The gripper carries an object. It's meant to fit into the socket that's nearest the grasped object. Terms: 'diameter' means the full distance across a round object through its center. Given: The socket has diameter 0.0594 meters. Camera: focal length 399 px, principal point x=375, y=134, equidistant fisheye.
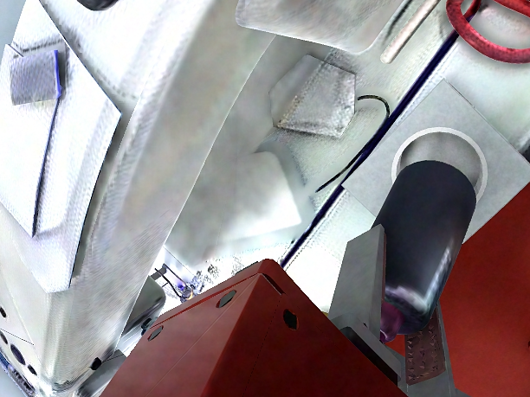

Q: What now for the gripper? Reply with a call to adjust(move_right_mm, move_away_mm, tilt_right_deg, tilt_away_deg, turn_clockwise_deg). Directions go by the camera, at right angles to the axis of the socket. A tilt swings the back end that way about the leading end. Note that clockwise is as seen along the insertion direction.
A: adjust(0.9, -6.6, 11, -24, 0)
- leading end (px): x=436, y=191
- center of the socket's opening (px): x=439, y=175
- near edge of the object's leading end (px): x=435, y=159
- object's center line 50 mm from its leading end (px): x=412, y=248
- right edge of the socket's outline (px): x=482, y=178
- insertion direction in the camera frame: [0.18, -0.15, 0.97]
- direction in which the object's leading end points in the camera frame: [0.38, -0.52, 0.77]
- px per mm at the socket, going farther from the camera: 1.4
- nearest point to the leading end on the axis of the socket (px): x=438, y=182
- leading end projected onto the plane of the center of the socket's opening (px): x=437, y=184
